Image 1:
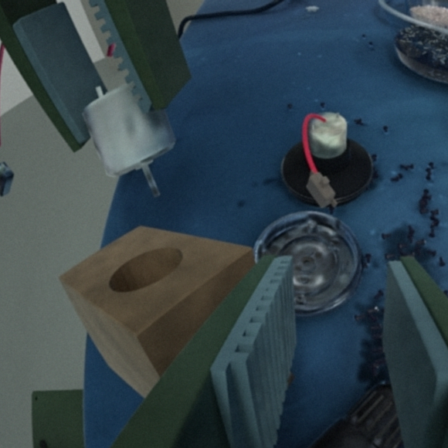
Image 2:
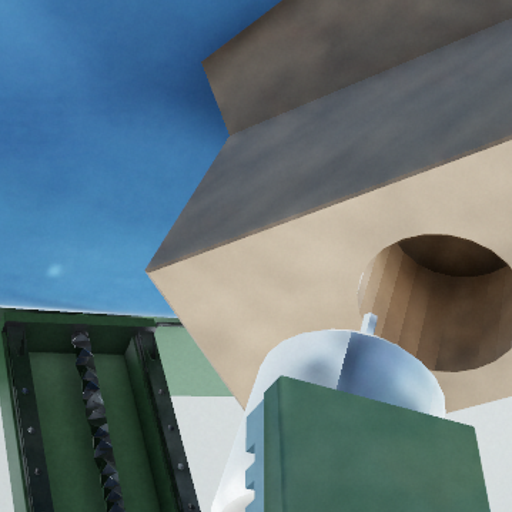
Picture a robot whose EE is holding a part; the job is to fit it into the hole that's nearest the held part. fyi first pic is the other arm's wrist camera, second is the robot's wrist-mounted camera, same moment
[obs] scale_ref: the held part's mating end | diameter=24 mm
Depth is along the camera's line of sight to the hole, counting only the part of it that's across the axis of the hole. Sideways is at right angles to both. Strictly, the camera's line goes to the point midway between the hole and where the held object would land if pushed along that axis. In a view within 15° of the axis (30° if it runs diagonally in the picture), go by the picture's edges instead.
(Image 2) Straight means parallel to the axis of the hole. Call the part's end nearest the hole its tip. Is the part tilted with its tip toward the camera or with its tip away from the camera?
It's tilted 8° with its tip toward the camera.
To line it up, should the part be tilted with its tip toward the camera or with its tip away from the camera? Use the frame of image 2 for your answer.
Tilt it 8° with its tip away from the camera.
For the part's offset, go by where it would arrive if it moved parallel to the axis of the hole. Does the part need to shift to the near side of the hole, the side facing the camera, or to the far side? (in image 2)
far
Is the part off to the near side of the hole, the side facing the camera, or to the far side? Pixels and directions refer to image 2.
near
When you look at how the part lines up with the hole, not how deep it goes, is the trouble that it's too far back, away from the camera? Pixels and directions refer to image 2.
No
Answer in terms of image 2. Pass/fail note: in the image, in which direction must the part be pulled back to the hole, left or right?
Right
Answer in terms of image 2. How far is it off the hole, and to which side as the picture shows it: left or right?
9.5 mm to the left
